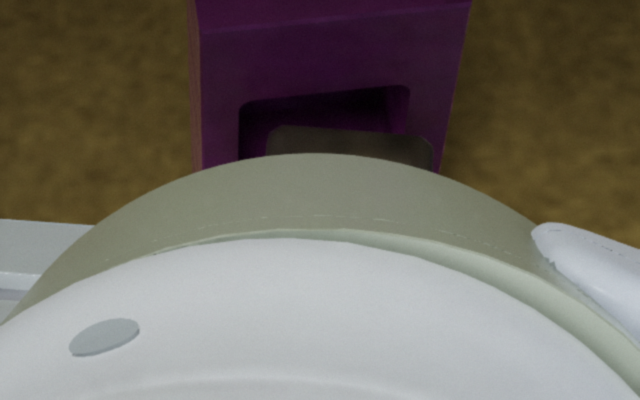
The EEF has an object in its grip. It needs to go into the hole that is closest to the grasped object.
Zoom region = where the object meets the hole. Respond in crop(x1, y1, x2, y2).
crop(160, 10, 490, 340)
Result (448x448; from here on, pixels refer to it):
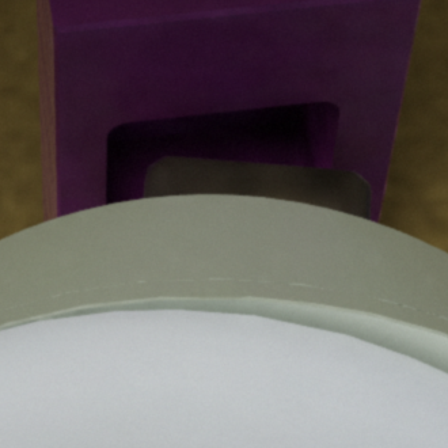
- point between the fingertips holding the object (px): (251, 296)
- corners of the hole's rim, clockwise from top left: (107, 124), (341, 99), (322, 223), (105, 247)
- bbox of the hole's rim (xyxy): [105, 99, 341, 247]
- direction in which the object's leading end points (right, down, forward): [0.06, -0.84, 0.54]
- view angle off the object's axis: 56°
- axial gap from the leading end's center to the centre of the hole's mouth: 9.1 mm
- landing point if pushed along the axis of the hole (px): (244, 168)
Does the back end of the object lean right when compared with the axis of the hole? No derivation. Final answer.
no
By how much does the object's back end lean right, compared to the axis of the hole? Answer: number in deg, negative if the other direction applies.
-12
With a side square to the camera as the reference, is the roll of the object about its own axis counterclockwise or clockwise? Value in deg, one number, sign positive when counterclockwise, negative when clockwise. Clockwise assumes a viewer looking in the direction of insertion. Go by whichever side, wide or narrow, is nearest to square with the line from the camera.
-2
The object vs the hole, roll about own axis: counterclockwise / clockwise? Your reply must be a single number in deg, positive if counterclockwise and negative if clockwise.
-1
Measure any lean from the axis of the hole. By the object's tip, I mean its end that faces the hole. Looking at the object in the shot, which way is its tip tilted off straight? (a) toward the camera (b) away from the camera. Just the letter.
b
